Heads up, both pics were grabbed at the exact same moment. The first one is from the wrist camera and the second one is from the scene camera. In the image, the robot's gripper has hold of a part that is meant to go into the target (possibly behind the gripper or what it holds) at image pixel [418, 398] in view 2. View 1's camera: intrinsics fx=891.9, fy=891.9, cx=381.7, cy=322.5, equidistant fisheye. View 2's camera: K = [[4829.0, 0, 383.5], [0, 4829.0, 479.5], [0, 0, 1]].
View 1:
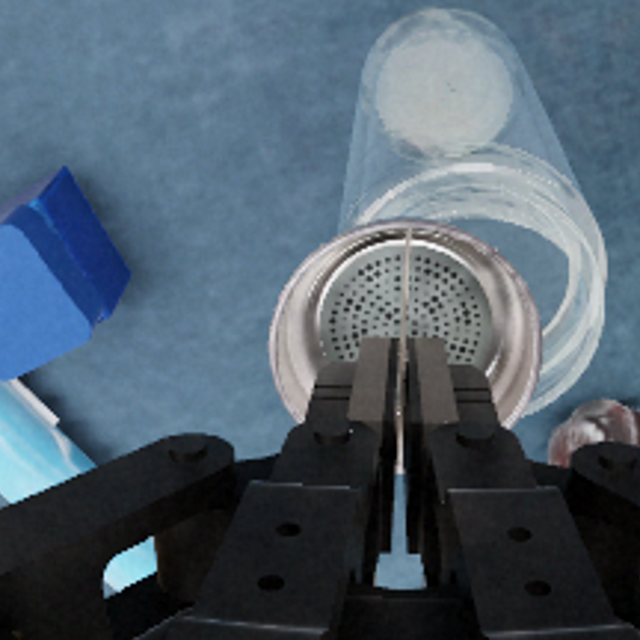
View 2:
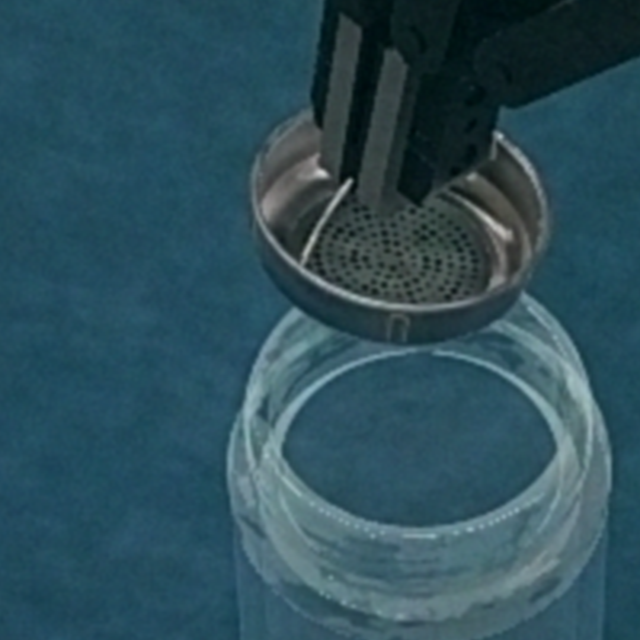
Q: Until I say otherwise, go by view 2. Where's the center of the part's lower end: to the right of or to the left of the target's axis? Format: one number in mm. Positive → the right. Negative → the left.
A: -5
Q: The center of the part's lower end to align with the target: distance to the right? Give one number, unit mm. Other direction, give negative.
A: 5
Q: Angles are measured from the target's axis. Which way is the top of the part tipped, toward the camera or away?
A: away
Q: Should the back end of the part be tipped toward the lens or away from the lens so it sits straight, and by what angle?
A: Toward the lens, 8°
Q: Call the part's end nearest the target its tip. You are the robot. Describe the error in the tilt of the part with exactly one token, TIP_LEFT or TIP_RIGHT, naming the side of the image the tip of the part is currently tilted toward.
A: TIP_LEFT
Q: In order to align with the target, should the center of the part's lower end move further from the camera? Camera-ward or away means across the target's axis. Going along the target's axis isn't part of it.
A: no
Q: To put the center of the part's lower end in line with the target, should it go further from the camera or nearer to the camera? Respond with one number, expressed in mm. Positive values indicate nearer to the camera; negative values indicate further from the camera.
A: 18
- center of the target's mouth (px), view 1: [475, 325]
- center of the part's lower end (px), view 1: [405, 327]
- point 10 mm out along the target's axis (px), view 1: [479, 350]
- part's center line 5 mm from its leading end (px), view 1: [405, 336]
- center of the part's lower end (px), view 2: [389, 260]
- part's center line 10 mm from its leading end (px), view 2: [397, 219]
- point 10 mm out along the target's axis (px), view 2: [418, 365]
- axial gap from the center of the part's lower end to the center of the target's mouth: 16 mm
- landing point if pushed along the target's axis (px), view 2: [390, 313]
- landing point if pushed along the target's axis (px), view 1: [404, 289]
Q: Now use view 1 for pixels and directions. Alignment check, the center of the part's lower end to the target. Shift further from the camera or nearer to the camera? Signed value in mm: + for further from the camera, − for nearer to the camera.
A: 11
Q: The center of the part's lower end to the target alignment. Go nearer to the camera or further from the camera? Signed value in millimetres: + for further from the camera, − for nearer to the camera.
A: 11
